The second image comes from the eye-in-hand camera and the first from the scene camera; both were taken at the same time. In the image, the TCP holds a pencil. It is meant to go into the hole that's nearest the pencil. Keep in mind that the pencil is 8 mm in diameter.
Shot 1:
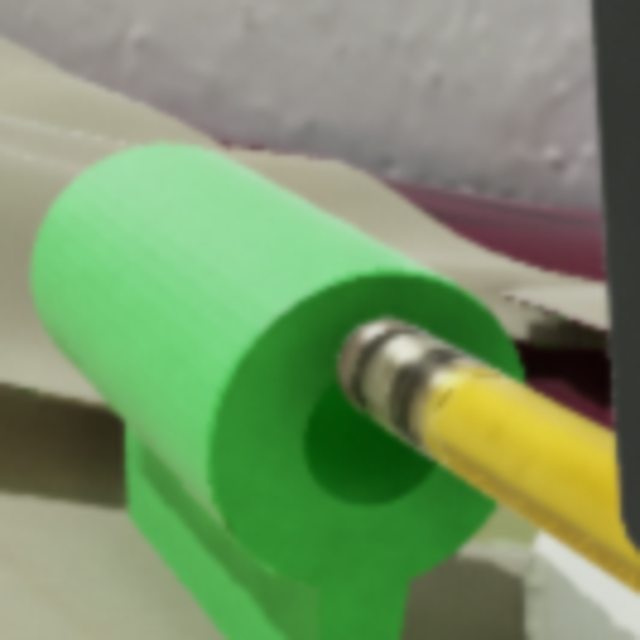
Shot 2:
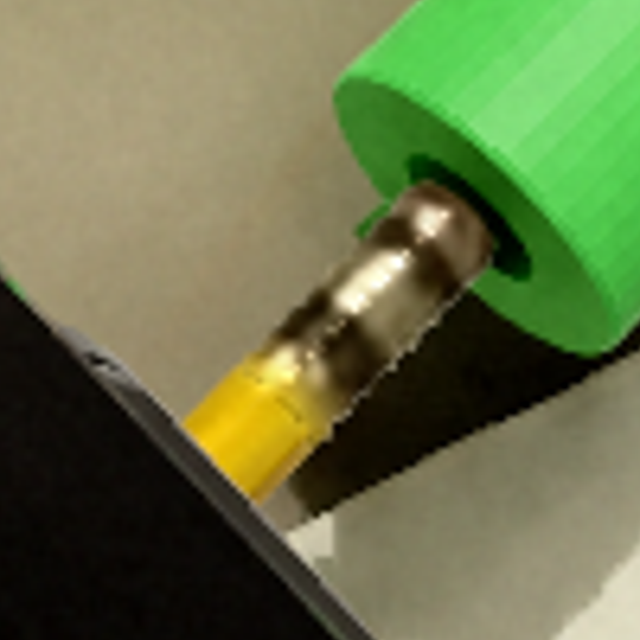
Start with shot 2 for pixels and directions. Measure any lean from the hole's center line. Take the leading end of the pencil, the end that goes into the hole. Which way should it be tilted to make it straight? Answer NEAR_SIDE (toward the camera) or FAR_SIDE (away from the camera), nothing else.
NEAR_SIDE
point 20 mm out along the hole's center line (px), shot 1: (477, 512)
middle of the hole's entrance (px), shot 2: (468, 217)
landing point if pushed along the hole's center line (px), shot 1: (367, 355)
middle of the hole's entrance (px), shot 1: (377, 434)
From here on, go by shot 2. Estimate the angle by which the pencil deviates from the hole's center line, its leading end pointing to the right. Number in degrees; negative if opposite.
-1
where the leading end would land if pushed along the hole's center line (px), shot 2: (483, 191)
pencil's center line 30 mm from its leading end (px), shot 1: (550, 465)
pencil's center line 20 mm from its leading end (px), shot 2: (263, 419)
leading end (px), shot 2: (457, 217)
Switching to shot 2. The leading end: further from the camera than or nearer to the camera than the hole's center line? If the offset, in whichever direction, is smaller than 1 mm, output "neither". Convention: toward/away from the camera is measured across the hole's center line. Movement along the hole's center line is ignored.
nearer
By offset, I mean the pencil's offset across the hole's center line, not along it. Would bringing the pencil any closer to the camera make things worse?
Yes
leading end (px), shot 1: (379, 363)
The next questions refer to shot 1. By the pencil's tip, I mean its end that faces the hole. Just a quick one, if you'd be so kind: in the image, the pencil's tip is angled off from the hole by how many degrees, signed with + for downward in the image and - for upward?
+2°
